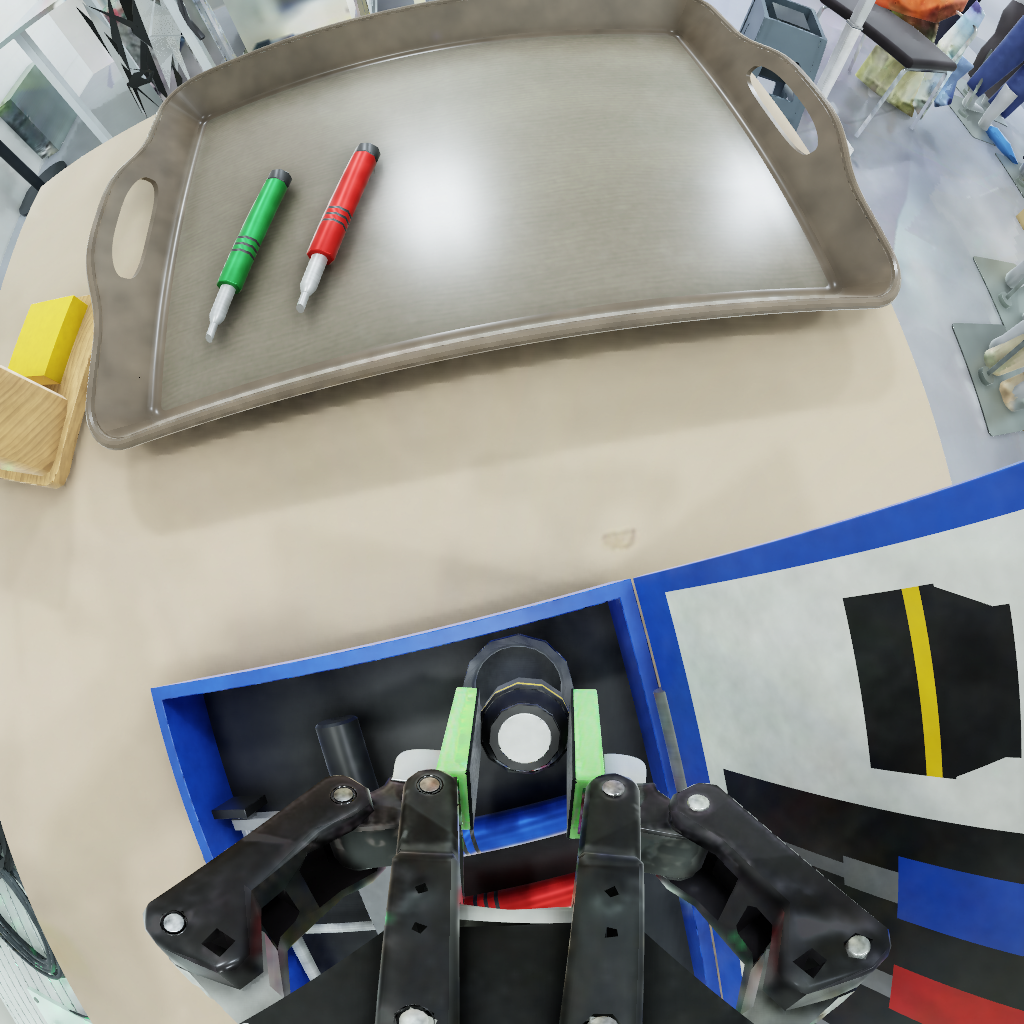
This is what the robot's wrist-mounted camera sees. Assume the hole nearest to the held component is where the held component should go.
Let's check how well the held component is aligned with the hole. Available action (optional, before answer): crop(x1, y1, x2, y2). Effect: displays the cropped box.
crop(400, 640, 620, 860)
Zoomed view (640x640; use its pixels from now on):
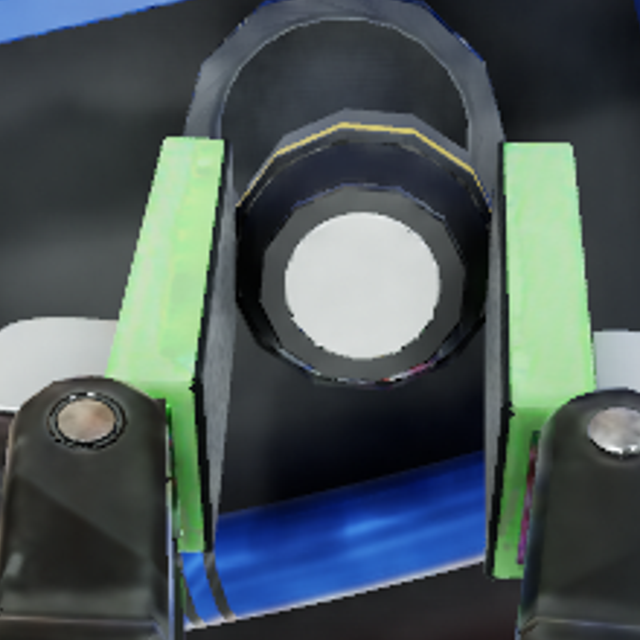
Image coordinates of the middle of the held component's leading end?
(367, 230)
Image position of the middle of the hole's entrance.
(343, 144)
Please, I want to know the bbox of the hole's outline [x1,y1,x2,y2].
[213, 16, 472, 267]
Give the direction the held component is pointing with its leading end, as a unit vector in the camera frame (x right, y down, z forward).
[0.05, 0.17, 0.98]
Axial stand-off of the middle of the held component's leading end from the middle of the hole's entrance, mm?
Unclear from nearly end-on: roughly 0 to 16 mm. A look from the side would settle it.
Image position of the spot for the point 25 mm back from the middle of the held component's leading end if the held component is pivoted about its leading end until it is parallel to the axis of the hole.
(365, 290)
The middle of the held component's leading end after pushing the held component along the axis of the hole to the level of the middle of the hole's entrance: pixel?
(368, 206)
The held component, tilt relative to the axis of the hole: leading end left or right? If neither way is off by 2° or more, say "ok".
ok
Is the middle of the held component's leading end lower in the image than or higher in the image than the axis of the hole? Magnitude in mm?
Lower, 7.7 mm
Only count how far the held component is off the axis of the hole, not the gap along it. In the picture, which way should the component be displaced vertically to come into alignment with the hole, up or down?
Up
